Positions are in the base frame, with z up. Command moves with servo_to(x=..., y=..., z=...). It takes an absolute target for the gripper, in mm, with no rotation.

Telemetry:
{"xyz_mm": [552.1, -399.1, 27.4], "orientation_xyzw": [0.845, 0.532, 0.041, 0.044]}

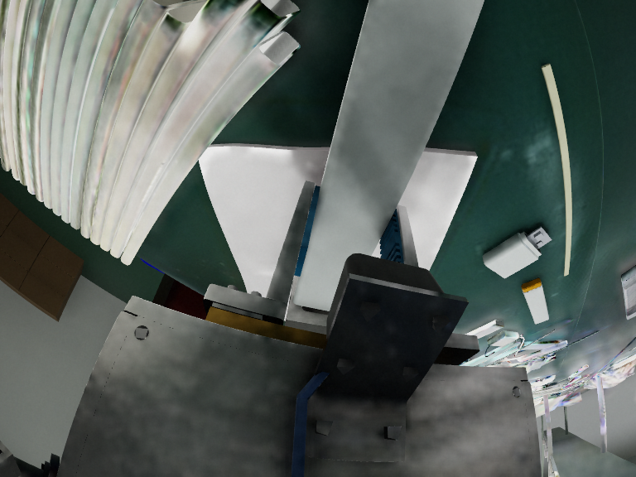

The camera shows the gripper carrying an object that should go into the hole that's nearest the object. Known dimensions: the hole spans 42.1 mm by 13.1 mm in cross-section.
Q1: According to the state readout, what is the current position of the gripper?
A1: [552.1, -399.1, 27.4]
